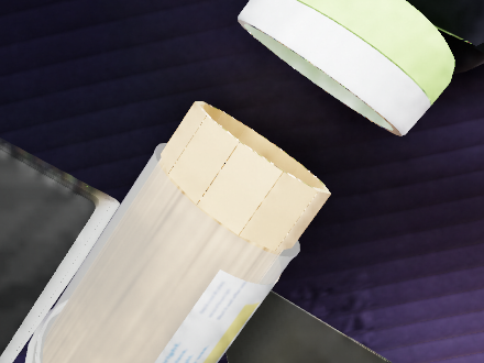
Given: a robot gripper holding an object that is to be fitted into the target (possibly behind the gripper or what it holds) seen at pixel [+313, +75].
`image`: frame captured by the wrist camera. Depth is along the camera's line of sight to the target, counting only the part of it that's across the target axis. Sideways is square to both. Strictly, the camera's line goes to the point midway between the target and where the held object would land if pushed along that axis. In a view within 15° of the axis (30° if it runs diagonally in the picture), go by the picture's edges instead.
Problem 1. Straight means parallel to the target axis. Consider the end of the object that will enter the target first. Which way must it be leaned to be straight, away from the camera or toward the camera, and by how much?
Toward the camera, 3°

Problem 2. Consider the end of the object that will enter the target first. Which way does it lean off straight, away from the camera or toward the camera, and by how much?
Away from the camera, 3°

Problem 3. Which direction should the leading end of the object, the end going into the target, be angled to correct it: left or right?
right

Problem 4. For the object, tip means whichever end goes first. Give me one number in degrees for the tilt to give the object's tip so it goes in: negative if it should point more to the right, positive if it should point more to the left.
-4°
